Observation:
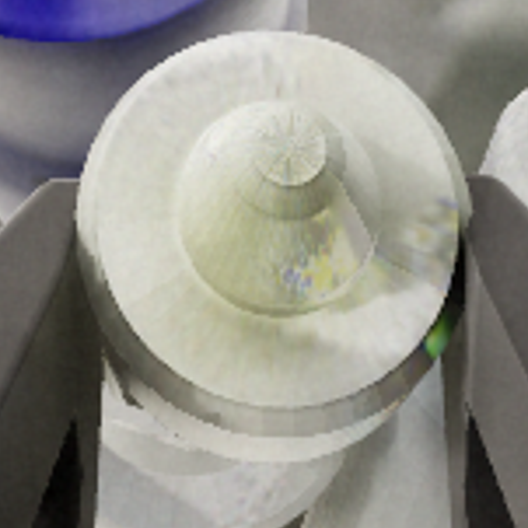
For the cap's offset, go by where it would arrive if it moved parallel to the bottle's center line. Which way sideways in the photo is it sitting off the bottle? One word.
right

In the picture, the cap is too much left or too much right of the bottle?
Too much right

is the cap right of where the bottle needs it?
yes

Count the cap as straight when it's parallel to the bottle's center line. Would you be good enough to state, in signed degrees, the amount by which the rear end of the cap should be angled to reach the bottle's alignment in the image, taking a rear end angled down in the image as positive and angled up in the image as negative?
+3°

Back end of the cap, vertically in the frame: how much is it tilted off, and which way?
3°, up

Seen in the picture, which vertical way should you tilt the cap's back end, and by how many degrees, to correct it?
Down, 3°
